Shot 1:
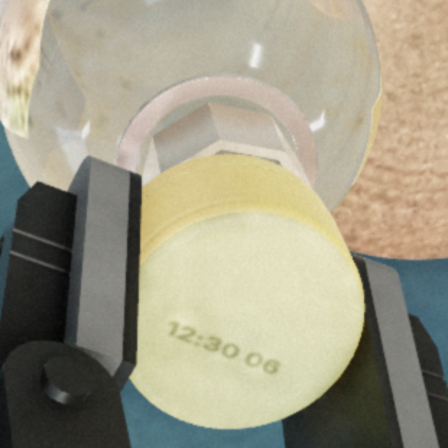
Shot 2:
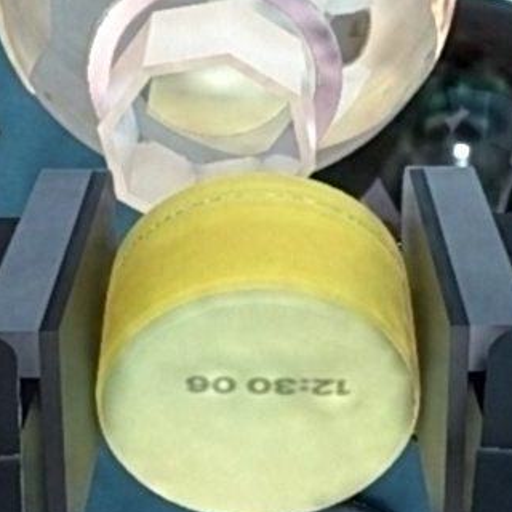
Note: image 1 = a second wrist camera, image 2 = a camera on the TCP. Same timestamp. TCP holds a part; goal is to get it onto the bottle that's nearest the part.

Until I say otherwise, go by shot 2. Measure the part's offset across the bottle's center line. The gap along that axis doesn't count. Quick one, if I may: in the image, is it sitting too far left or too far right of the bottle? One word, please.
right
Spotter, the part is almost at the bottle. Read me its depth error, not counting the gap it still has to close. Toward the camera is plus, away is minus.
-2.4 mm
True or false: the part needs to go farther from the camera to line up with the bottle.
False
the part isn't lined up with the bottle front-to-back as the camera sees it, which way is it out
back, away from the camera
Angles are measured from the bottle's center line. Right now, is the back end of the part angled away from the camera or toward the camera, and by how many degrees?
Away from the camera, 2 degrees
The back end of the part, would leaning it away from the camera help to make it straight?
No
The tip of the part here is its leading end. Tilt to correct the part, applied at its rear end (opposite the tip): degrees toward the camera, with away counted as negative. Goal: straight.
2°
